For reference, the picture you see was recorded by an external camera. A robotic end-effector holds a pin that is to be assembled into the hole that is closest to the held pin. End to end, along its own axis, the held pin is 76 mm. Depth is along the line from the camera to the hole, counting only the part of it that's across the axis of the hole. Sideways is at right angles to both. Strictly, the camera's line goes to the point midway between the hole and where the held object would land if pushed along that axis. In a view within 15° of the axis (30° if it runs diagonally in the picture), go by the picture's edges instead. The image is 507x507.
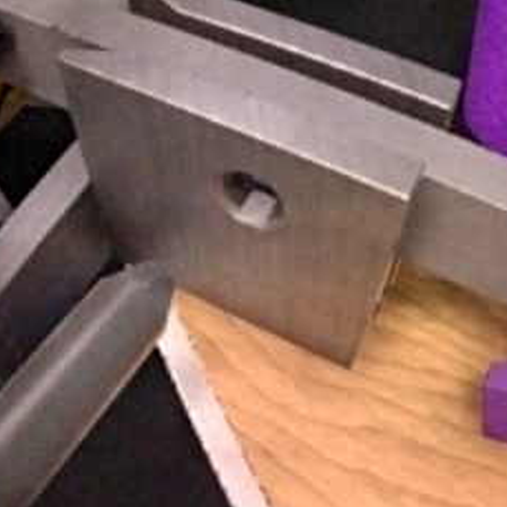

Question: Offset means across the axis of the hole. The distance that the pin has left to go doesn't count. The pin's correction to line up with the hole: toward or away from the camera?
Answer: Away
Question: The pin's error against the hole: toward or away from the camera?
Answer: Toward
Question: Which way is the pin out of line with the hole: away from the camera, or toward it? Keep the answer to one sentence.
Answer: It is out of line toward the camera.
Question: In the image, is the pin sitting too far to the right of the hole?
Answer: No
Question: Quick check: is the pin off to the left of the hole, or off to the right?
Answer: It's off to the left.
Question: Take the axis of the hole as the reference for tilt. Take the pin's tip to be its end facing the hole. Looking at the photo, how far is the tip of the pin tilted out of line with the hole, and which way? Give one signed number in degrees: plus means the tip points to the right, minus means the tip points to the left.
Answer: 4.1°
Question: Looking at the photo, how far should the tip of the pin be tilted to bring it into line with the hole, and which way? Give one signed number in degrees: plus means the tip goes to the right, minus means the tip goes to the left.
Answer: -4.1°
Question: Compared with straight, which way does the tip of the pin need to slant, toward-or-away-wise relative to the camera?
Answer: Toward the camera
